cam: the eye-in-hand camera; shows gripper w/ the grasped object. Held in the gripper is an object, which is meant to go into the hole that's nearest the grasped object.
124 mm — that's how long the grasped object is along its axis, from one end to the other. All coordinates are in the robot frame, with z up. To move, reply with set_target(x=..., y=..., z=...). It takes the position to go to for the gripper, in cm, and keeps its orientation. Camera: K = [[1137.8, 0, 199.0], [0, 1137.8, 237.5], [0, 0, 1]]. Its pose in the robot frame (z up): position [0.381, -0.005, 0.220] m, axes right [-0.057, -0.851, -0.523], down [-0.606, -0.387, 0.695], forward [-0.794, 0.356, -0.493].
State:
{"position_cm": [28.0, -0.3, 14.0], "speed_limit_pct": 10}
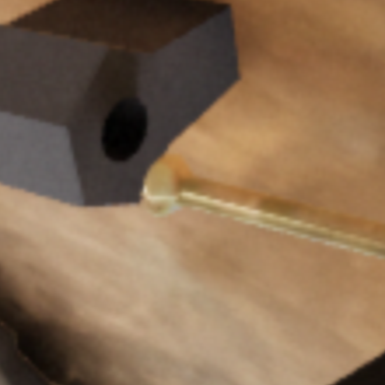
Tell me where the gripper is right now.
[28.0, -0.3, 14.0]
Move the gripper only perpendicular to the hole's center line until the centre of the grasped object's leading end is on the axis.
set_target(x=28.2, y=-0.3, z=13.4)
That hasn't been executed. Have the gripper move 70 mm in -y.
set_target(x=28.0, y=-7.3, z=14.0)
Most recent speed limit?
10%
